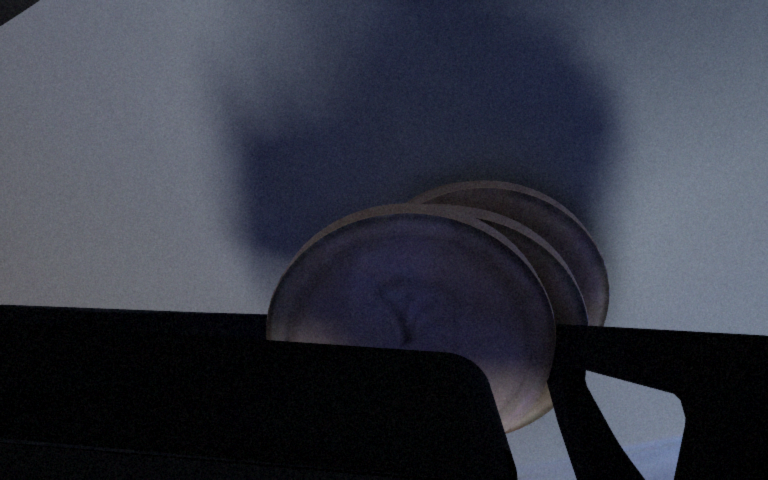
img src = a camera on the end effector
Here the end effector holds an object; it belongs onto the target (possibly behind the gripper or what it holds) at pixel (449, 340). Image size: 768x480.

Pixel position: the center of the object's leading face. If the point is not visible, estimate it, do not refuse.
(408, 333)

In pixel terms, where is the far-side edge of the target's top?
(435, 440)

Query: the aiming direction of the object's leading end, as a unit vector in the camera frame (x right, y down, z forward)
[0.07, -0.36, 0.93]

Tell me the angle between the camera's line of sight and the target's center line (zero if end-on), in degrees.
34 deg

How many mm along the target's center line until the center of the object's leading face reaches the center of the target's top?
4.4 mm

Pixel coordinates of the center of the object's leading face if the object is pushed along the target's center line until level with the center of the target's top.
(410, 324)

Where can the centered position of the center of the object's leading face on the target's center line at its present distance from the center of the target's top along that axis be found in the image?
(448, 348)

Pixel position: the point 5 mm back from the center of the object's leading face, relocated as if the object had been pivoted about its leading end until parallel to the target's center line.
(406, 343)

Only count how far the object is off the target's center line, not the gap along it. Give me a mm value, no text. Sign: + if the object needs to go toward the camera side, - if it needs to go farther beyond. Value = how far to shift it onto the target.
-3.4

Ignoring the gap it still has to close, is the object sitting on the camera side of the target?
Yes

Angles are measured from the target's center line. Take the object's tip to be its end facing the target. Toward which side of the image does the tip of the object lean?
Left

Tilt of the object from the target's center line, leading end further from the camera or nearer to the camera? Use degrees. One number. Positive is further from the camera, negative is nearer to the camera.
2
